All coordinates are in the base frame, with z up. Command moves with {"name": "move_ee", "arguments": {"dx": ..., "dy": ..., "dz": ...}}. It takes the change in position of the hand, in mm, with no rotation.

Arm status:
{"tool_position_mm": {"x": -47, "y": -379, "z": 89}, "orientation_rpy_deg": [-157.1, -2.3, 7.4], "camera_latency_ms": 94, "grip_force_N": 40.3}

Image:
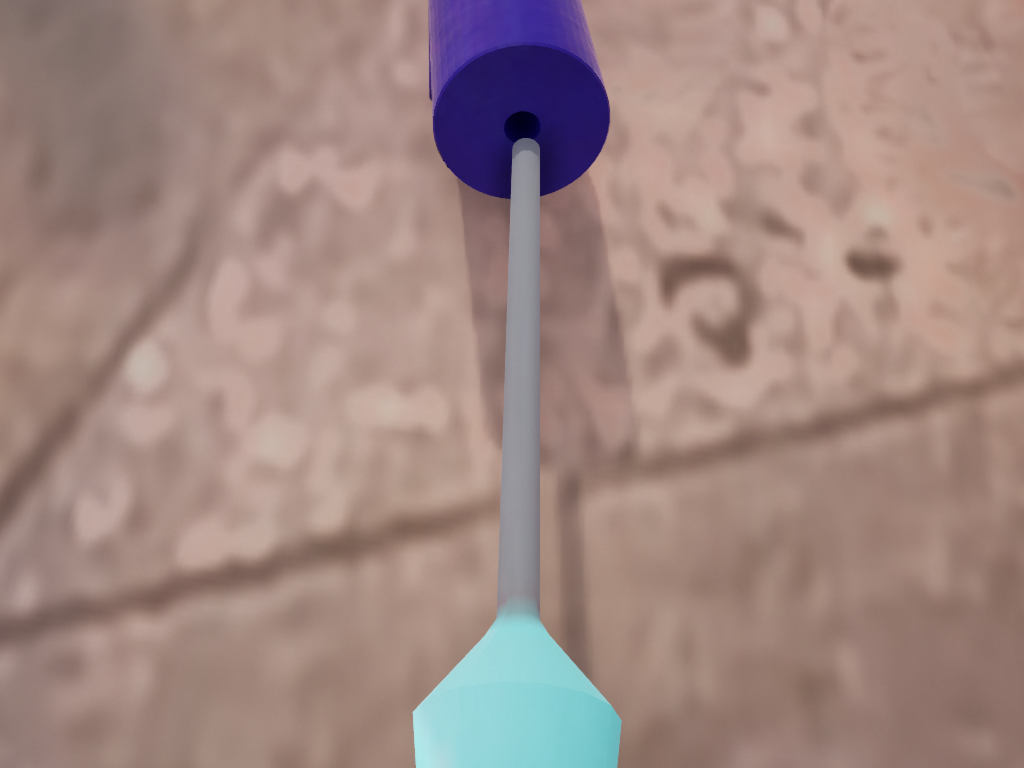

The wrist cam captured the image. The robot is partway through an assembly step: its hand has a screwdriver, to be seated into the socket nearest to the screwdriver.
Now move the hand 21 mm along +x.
{"name": "move_ee", "arguments": {"dx": 21, "dy": 0, "dz": 0}}
